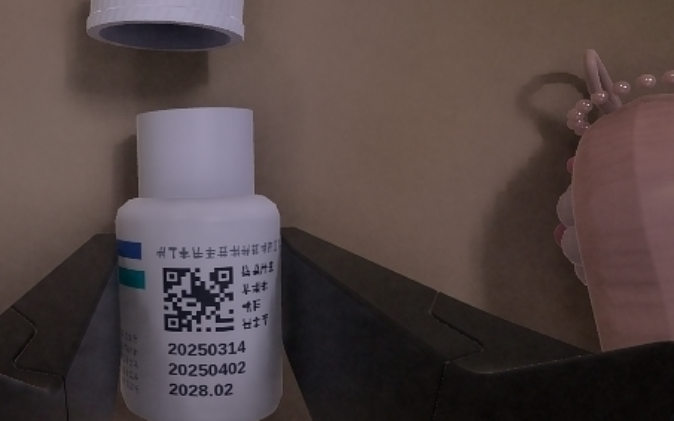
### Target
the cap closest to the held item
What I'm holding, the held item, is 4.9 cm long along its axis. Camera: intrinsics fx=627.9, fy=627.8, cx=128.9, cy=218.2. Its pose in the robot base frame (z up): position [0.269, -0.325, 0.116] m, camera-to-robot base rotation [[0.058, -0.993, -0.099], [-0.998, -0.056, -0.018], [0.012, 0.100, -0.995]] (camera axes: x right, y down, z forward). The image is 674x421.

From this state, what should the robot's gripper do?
Swing the held item's back end 5° to the left, pivoting on its leading end. Shift the held item 5.5 mm to the left and 2.8 mm nearer to the camera. Then slide it straight in.
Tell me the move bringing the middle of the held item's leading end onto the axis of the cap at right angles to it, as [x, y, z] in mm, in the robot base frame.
[0.0, 5.8, 2.3]
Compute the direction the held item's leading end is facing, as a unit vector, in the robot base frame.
[1.00, 0.09, -0.03]
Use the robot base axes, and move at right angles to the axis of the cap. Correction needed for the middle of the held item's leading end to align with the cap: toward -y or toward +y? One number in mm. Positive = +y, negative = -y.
5.8
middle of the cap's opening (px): x=164, y=37
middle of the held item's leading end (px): x=194, y=114
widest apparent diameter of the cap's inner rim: 134 px
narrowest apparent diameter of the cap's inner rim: 26 px
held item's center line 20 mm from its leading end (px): x=197, y=235
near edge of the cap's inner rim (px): x=163, y=23
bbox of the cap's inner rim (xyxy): [98, 22, 231, 49]
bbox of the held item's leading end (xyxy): [136, 107, 252, 119]
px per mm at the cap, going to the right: 6.3
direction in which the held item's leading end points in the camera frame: [-0.03, -1.00, -0.07]
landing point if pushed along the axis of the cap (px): x=198, y=42
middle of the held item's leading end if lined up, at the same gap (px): x=160, y=111
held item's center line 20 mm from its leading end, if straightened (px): x=185, y=234
